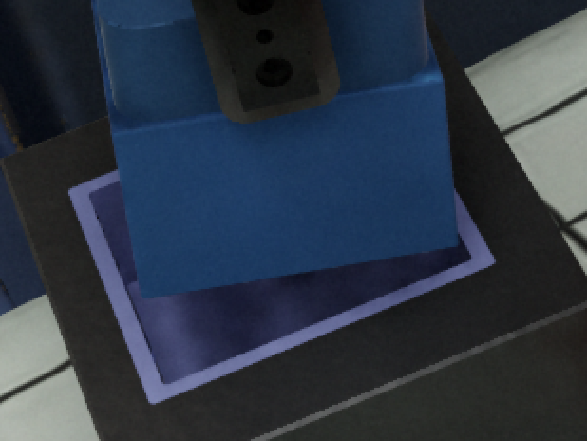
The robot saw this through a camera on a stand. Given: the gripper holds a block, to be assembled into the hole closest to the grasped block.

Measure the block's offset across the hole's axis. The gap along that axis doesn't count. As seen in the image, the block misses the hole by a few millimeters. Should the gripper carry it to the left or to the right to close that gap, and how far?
To the left, 4.1 mm
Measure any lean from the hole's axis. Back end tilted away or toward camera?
away
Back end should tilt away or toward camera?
toward
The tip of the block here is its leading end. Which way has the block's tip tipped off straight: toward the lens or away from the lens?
Toward the lens, by 4.2°.
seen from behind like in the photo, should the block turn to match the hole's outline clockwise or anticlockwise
anticlockwise
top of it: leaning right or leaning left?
right
